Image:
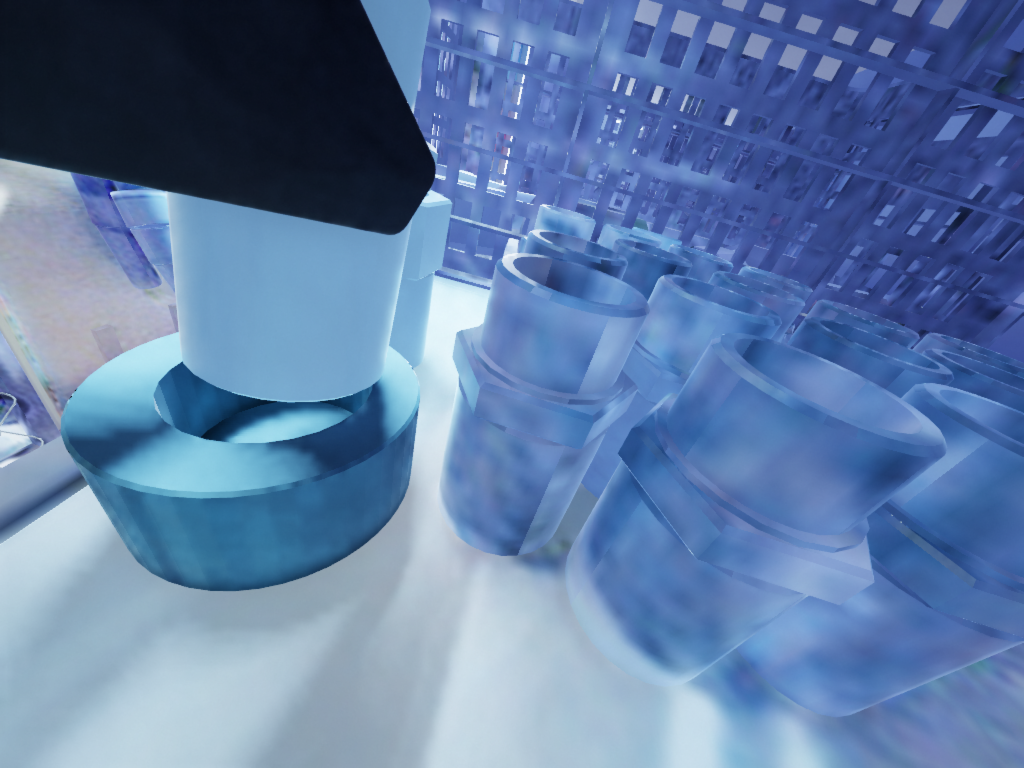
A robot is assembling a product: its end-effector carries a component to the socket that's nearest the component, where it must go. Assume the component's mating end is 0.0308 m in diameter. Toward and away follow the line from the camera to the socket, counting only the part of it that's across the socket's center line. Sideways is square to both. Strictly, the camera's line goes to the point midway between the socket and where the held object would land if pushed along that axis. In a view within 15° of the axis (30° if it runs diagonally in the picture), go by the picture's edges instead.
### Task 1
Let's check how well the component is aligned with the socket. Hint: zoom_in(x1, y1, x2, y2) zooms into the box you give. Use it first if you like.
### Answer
zoom_in(20, 90, 470, 540)
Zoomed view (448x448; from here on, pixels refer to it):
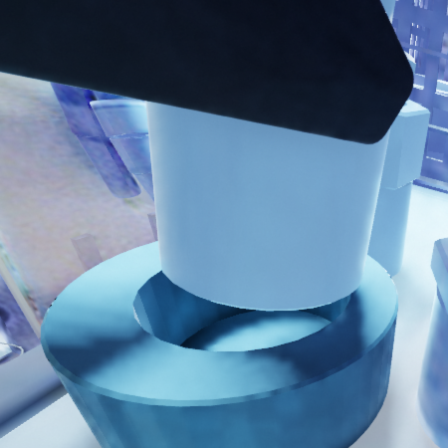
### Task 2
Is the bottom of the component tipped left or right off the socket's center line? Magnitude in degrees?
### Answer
left, 7.5 deg
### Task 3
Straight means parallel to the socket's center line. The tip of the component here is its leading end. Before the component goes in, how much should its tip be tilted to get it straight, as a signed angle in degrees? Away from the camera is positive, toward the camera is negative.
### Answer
+3.3°
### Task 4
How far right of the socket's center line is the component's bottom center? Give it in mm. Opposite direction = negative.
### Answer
3.3
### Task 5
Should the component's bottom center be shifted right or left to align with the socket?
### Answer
left
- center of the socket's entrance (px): x=256, y=289
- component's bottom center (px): x=274, y=267
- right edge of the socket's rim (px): x=349, y=281
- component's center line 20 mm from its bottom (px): x=281, y=158
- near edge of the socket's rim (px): x=261, y=348
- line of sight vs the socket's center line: 55.7 deg
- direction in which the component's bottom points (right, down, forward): [-0.32, 0.85, 0.42]
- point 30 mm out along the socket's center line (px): x=232, y=121
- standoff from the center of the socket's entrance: 5.5 mm
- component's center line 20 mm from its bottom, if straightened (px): x=262, y=157
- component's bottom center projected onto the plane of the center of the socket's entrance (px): x=277, y=291
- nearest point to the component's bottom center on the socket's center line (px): x=252, y=264
